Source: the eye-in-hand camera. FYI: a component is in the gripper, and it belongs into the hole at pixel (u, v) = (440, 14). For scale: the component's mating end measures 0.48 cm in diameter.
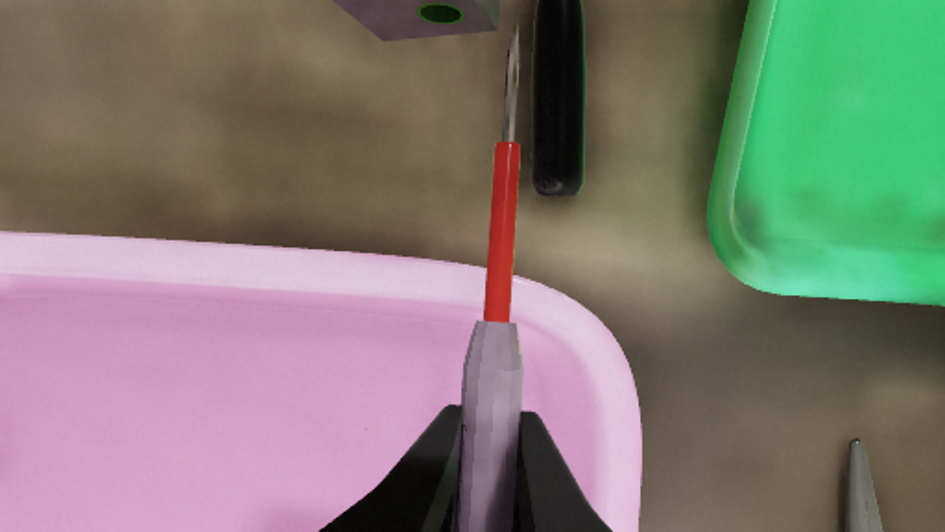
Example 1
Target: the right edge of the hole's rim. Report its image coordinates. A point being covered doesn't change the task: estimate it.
(461, 15)

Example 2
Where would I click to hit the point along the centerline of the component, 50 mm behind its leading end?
(497, 299)

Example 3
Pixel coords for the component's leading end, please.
(515, 26)

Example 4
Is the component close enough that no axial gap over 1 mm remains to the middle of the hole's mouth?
yes

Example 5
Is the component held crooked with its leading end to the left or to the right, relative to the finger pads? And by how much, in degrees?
left, 1°

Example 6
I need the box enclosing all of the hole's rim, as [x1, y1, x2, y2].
[420, 4, 460, 22]

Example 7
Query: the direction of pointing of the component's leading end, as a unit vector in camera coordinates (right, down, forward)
[0.07, -1.00, 0.05]

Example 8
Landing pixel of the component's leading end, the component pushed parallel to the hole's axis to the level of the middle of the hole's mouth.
(515, 25)

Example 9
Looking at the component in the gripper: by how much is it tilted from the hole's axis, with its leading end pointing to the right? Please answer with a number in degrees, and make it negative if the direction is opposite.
1

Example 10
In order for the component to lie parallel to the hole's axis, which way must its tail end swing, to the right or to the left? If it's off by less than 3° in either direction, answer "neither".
neither

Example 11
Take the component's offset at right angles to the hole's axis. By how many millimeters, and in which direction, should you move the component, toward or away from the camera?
2.9 mm toward the camera

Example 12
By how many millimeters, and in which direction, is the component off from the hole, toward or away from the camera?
2.9 mm away from the camera

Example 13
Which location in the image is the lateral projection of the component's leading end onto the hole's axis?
(440, 14)

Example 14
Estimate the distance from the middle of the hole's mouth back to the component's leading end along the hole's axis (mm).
0.0 mm

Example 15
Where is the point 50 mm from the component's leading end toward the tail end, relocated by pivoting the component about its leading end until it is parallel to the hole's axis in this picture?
(500, 299)
